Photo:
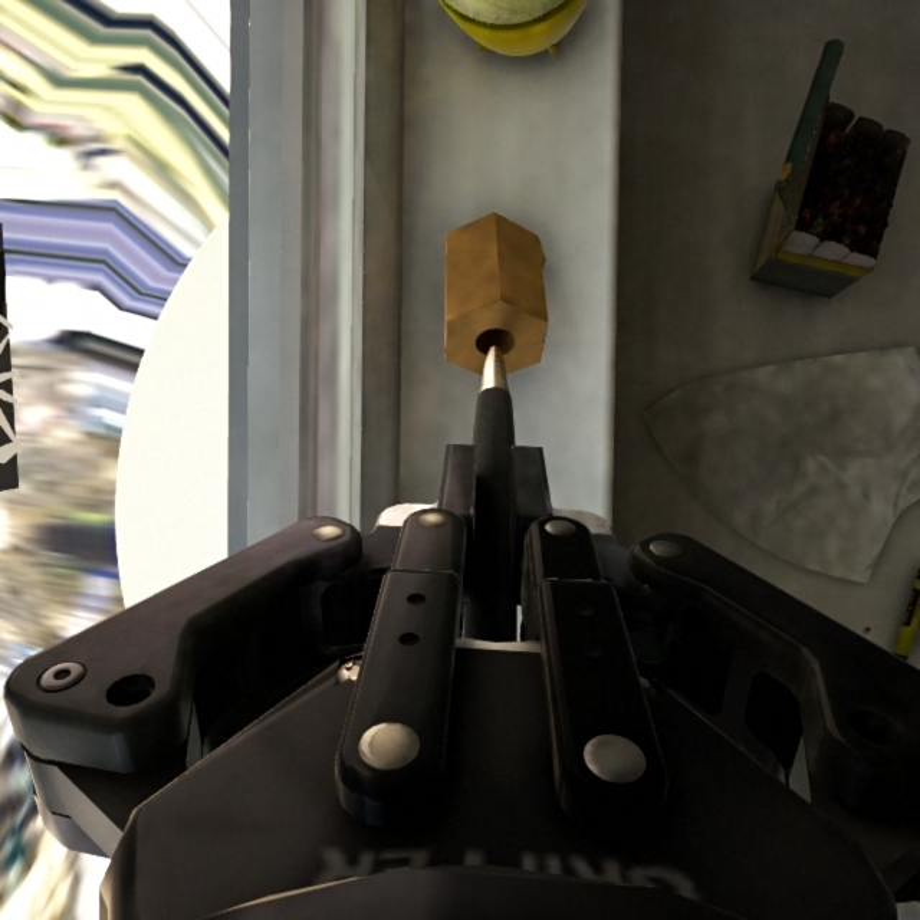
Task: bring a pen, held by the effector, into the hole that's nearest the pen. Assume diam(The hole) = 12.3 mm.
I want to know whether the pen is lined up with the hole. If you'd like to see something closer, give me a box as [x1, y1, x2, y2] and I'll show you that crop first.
[400, 290, 560, 450]
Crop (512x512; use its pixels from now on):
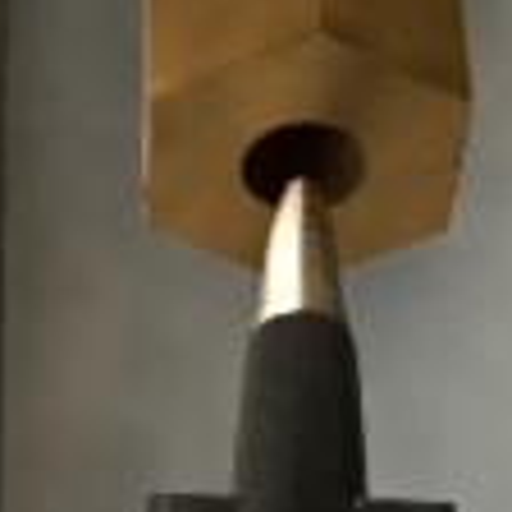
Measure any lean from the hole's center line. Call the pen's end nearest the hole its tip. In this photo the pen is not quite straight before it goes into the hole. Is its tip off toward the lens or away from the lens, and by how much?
Away from the lens, 10°
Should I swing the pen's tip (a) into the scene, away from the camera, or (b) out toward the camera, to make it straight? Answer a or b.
b
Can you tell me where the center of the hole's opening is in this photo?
(304, 167)
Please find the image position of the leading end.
(302, 191)
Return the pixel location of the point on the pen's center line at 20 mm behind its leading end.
(300, 327)
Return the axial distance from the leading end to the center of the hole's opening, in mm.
4.7
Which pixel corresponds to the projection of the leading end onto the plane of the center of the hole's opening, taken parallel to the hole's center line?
(300, 155)
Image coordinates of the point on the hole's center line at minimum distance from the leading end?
(306, 203)
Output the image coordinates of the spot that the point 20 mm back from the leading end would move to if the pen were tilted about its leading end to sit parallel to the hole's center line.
(312, 354)
